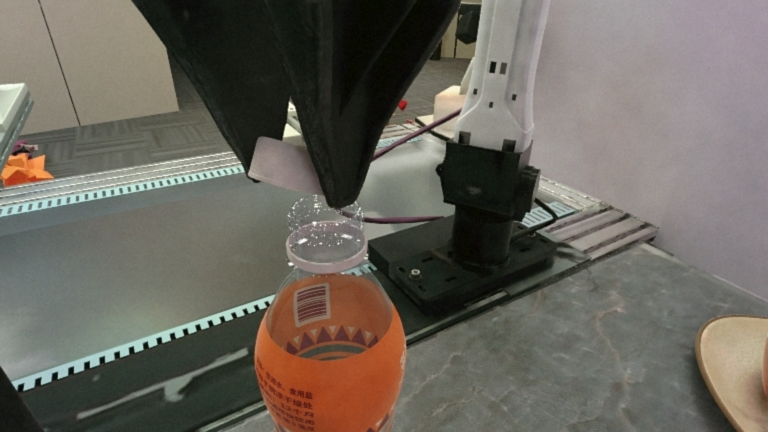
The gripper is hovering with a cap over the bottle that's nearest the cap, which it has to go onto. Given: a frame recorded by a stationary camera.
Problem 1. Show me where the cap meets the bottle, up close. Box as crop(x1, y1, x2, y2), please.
crop(160, 70, 400, 310)
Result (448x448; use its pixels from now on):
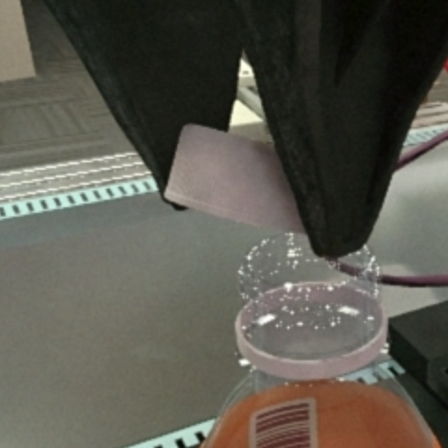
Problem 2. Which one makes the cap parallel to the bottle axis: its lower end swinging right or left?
right
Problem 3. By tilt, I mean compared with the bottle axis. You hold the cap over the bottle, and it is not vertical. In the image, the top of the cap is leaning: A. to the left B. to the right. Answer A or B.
B
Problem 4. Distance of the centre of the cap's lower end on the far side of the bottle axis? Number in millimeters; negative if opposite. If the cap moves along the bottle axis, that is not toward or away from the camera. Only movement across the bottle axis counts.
6
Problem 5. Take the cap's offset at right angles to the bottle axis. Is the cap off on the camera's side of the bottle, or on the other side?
the other side
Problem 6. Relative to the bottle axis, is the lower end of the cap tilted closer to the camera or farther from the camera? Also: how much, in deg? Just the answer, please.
closer, 20 degrees
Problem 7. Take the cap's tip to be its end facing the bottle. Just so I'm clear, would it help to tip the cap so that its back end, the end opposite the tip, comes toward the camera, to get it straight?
Yes
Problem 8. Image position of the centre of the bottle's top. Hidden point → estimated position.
x=309, y=259
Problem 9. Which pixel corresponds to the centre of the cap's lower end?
x=246, y=215
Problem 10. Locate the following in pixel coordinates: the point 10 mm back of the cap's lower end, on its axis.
x=258, y=163
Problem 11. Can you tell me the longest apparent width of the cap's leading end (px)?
165 px
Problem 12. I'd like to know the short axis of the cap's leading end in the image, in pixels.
14 px
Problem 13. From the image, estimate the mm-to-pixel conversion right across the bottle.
5.3
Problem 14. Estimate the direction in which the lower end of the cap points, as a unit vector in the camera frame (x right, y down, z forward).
[-0.25, 0.96, 0.10]
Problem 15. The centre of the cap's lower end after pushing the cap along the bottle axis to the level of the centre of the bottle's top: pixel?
x=249, y=249
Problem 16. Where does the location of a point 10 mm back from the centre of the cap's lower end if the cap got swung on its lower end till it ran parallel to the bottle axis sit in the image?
x=242, y=165
